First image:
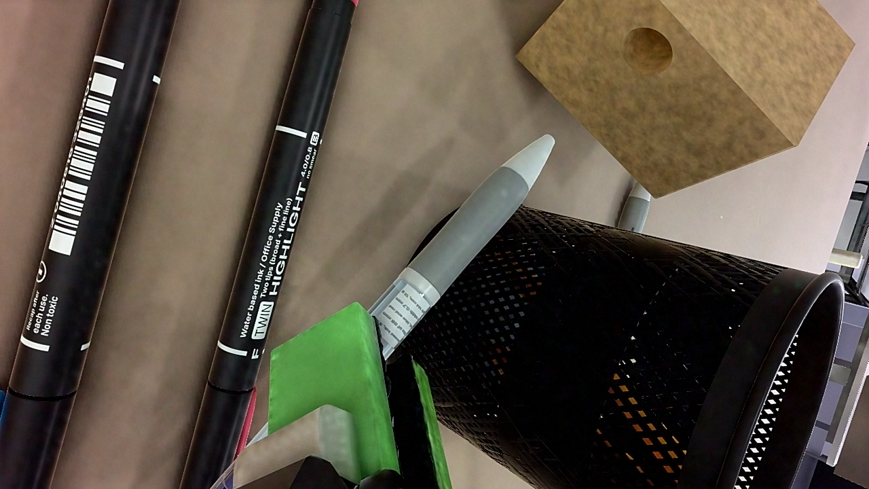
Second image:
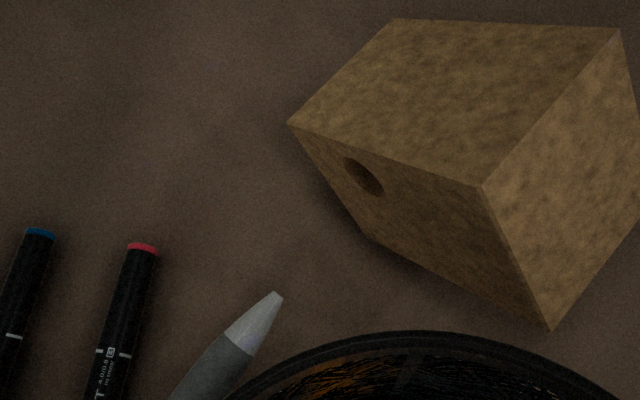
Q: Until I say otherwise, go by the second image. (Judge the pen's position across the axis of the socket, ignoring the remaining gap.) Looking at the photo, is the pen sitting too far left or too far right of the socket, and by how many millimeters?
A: Too far right, 4.7 mm

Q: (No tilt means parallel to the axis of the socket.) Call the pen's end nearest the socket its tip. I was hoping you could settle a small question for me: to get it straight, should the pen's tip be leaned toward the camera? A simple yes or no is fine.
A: No

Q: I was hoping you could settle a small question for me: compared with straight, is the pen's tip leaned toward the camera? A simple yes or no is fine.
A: Yes

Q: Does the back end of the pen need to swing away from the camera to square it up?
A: No

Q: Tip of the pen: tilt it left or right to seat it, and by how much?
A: Right by 4°

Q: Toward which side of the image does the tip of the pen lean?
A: Left

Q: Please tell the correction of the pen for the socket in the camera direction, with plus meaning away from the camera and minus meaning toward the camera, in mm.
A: -8.3 mm
